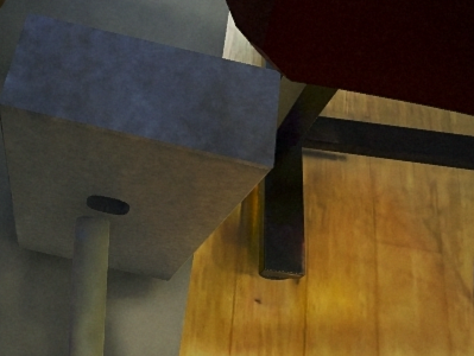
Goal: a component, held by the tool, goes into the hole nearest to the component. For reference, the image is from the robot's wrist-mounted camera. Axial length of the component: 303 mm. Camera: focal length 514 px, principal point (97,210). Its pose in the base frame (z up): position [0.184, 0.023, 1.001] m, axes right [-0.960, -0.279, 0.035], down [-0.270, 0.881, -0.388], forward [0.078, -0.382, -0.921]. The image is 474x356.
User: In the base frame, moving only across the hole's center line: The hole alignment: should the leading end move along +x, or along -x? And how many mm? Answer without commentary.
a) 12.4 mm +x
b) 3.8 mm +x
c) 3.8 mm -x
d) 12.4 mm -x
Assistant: c
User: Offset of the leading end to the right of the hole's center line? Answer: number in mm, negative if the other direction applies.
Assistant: -3.8
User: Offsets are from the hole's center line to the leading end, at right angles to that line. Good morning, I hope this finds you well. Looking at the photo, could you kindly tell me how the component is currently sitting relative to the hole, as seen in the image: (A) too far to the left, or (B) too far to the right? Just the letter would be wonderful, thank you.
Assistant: A
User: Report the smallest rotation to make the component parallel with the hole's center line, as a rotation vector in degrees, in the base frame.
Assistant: [11, 1, -9]
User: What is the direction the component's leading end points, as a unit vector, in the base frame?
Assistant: [0.24, -0.95, 0.19]
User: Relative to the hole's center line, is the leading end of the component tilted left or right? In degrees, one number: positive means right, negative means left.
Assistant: -10
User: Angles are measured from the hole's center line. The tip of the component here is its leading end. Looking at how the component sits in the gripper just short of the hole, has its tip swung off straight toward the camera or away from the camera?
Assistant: Its tip has swung 11° toward the camera.
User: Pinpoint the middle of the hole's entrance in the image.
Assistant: (107,205)
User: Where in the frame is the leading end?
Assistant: (92,218)
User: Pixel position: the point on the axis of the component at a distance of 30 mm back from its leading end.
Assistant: (87,318)
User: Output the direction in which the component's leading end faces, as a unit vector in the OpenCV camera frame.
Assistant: [0.05, -0.98, 0.20]
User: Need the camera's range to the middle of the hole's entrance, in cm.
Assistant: 15.9 cm
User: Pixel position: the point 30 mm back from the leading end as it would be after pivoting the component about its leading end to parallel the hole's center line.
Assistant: (70,314)
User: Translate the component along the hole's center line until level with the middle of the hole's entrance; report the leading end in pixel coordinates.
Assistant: (95,202)
